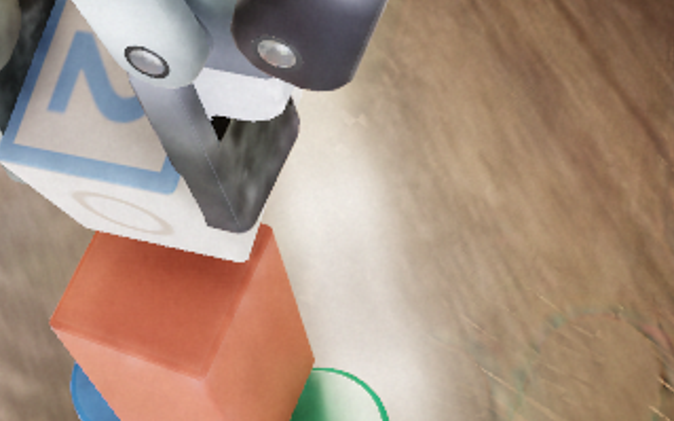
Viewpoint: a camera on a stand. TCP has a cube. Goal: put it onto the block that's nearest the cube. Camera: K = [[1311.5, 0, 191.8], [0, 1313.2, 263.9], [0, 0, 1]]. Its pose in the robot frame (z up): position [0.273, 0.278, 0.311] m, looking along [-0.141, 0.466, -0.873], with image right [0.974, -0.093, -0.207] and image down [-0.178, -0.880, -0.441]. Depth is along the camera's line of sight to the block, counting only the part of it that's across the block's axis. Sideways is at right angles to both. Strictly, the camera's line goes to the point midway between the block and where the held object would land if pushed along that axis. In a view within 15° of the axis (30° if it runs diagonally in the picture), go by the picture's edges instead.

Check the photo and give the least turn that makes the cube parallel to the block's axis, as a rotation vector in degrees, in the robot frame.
[-6, 11, 0]

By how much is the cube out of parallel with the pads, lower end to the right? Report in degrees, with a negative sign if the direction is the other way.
0.5

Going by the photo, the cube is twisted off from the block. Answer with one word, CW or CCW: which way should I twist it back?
CW

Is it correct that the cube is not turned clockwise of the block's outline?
Yes

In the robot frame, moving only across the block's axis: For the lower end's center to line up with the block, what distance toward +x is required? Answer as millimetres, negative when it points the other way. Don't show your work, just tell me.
-9.8

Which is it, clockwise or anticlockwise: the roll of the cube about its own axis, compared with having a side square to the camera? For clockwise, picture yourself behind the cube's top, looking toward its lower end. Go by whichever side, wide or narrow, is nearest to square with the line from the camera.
anticlockwise

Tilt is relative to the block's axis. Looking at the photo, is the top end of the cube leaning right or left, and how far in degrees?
Left, 11.9°

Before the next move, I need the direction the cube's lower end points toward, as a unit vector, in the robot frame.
[0.19, 0.10, -0.98]

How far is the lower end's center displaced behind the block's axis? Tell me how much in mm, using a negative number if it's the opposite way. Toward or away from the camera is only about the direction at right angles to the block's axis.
9.3

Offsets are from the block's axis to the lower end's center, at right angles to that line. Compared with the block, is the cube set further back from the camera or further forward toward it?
Further back

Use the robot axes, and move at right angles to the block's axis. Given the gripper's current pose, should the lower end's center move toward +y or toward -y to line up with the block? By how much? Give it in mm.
12.6 mm -y

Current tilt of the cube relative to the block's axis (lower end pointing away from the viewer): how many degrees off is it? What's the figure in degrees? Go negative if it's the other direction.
2.4

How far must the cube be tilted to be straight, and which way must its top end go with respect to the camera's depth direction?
2.4 degrees, top end away from the camera
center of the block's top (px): [159, 273]
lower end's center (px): [193, 159]
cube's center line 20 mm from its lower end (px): [143, 108]
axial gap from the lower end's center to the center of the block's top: 13.0 mm
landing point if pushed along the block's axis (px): [209, 198]
